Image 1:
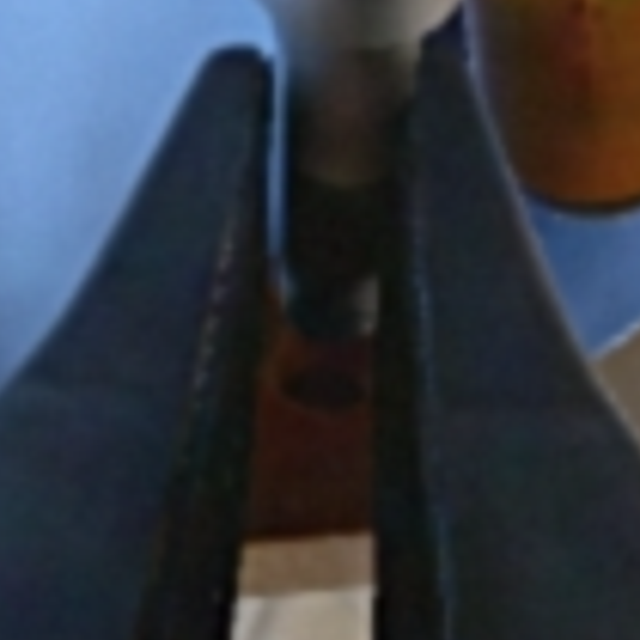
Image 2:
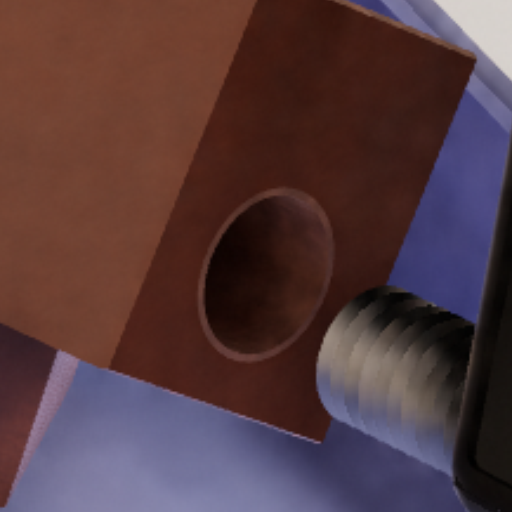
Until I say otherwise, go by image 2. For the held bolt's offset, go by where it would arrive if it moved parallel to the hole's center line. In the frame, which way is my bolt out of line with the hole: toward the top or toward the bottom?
bottom

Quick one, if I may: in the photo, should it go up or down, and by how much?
Up, 1.8 mm

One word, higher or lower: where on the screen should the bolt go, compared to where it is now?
higher
